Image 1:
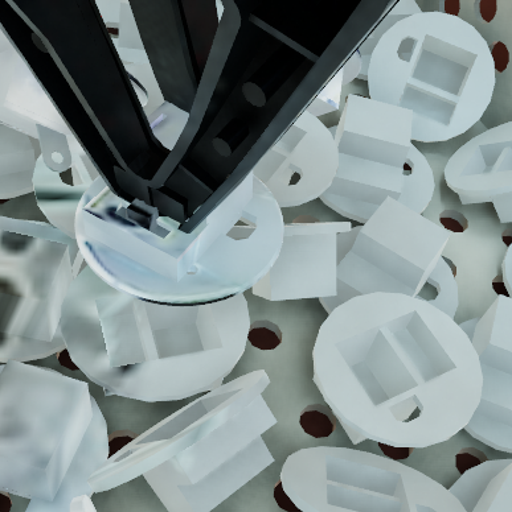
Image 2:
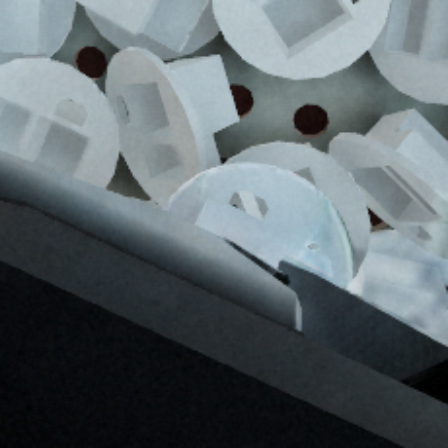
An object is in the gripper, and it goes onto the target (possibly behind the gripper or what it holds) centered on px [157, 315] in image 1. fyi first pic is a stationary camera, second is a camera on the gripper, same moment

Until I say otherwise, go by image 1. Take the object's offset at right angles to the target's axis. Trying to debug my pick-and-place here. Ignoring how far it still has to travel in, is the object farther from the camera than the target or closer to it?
Farther
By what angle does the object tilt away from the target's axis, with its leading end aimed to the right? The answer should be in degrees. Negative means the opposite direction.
4
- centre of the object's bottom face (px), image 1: (182, 231)
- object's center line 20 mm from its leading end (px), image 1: (182, 140)
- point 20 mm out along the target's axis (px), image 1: (163, 246)
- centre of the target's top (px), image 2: (282, 228)
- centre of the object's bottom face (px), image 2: (251, 254)
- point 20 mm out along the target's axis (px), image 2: (282, 273)
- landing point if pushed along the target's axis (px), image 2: (255, 215)
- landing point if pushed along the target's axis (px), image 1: (175, 294)
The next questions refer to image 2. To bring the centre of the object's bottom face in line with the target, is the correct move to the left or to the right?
right
